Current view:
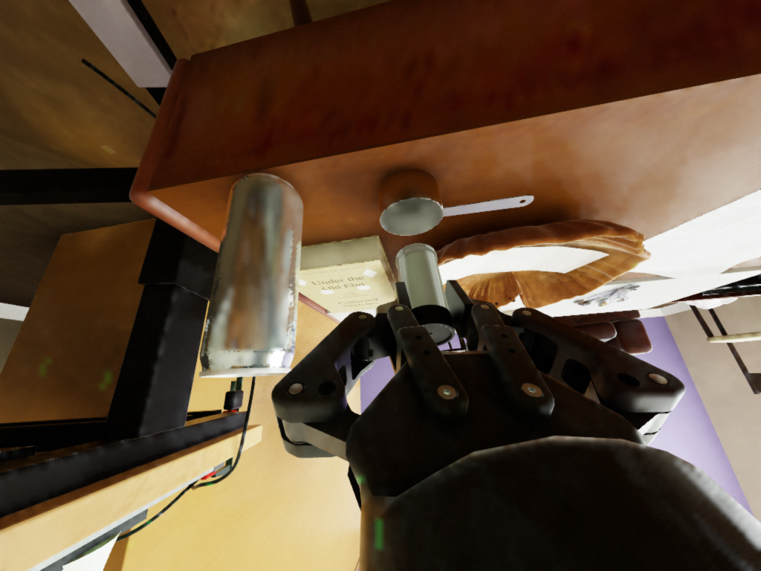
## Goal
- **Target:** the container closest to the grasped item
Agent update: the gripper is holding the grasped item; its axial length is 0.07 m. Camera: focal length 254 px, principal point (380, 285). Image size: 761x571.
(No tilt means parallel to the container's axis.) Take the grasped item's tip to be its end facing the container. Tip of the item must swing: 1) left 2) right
2

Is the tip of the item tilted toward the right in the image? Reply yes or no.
no

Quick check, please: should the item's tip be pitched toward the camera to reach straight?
Yes

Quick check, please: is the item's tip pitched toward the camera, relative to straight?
No

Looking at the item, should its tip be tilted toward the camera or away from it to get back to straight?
toward
